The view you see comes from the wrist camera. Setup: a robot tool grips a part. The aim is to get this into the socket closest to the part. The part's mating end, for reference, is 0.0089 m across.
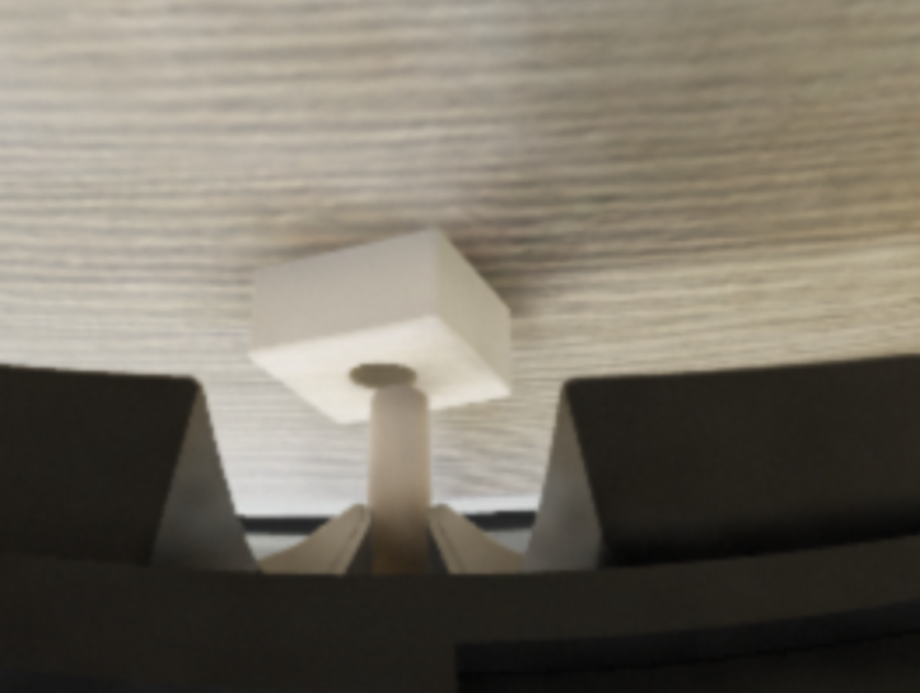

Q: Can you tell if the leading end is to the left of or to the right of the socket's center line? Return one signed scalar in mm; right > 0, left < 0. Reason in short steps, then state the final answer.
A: Leading end at (399, 402), socket at (382, 378)
Gap along the axis ≈ 2.4 mm
Pushed straight in, it lands at (399, 387)
Its miss has a component of 17.1 px right
Scale that way ≈ 6.78 px/mm
Offset = 17.1 / 6.78 = 2.5 mm
=> +2.5
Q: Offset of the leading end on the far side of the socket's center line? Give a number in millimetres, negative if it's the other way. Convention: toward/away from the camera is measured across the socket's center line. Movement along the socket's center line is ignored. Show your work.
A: Leading end at (399, 402), socket at (382, 378)
Gap along the axis ≈ 2.4 mm
Pushed straight in, it lands at (399, 387)
Its miss has a component of 9.1 px to the far side
Scale that way ≈ 2.68 px/mm
Offset = 9.1 / 2.68 = 3.4 mm
=> +3.4
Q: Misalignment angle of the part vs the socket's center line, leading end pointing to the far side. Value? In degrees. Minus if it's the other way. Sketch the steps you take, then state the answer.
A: If it were straight, the part would be seen about 67° from end-on
It's seen about 46° from end-on
Its tail end leans 67 - 46 = 21° to the near side, so its leading end points to the far side
=> +21
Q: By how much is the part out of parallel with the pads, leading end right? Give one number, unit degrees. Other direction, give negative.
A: 0
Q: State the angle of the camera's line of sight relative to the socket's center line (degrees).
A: 66
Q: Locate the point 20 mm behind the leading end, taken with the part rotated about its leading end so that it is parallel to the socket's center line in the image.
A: (398, 528)
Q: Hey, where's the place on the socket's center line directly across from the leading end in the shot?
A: (382, 393)
